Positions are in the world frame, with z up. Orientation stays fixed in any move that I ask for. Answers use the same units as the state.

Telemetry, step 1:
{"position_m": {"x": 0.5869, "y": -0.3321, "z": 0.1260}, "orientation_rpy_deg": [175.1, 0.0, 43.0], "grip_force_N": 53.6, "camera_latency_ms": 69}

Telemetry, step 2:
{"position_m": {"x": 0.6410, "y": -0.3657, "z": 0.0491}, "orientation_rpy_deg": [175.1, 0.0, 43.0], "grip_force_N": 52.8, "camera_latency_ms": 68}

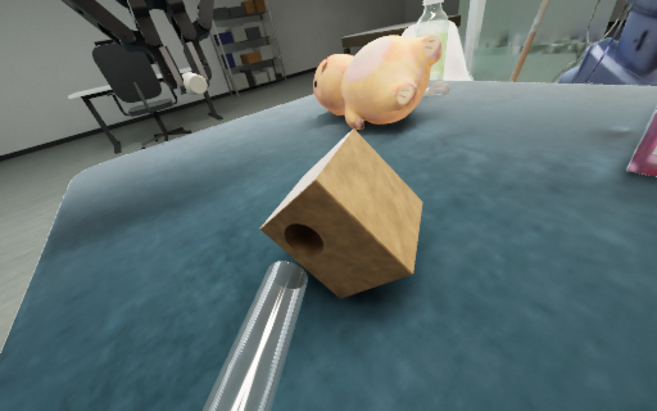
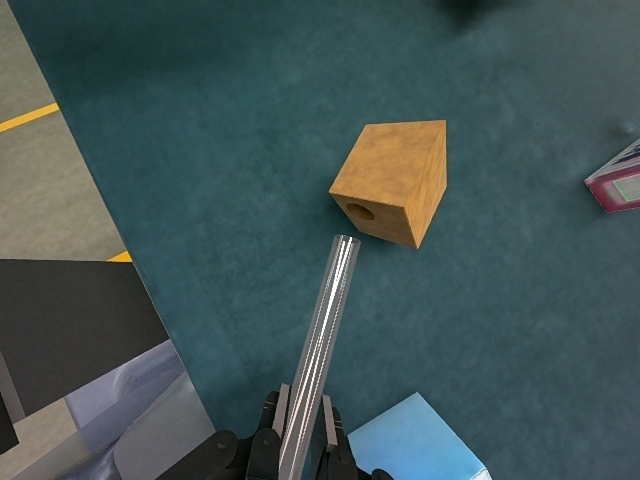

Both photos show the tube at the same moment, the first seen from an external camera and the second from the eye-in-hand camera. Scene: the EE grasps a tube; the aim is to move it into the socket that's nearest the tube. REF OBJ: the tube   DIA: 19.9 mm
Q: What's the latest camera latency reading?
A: 68 ms
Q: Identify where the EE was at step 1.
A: {"x": 0.5869, "y": -0.3321, "z": 0.1260}
